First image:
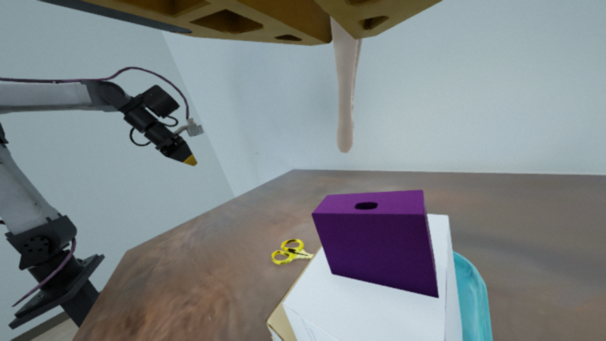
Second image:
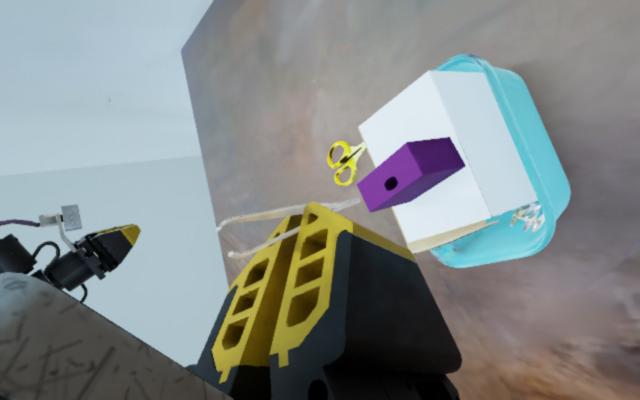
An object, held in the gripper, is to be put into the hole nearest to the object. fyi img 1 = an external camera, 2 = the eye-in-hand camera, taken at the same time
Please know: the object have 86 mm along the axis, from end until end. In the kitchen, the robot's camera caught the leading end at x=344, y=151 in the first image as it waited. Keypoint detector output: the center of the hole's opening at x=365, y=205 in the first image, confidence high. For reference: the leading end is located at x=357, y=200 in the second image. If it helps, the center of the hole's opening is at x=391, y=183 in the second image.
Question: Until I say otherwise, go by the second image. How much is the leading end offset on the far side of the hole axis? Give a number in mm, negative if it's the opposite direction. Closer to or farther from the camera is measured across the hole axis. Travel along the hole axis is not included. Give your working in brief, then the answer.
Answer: The second image: leading end at x=357, y=200, hole at x=391, y=183
The first image: leading end at x=344, y=151, hole at x=365, y=205
Let g be the gap along the axis, d the offset away from the second image's camera, and s the offset downward in the second image
s ≈ 4.8 mm
In the second image it looks 17.5 mm out along the axis: 0.68 g + 0.73 d - 0.01 s = 17.5
In the first image it looks -2.5 mm across the axis (right is positive): -0.8 d - 0.61 s = -2.5
Solving: g = 26.4 mm, d = -0.5 mm
Answer: -0.5
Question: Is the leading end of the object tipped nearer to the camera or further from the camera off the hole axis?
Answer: further
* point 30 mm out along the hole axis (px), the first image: x=348, y=138
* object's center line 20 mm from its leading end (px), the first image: x=346, y=94
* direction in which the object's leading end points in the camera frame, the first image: [0.09, 0.86, 0.50]
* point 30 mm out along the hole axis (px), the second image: x=349, y=192
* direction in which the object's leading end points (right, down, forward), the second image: [0.54, -0.14, 0.83]
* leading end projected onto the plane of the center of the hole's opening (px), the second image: x=393, y=192
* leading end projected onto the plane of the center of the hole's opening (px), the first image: x=360, y=211
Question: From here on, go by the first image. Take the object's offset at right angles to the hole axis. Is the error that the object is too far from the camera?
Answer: No
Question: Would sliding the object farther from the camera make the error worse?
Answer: No
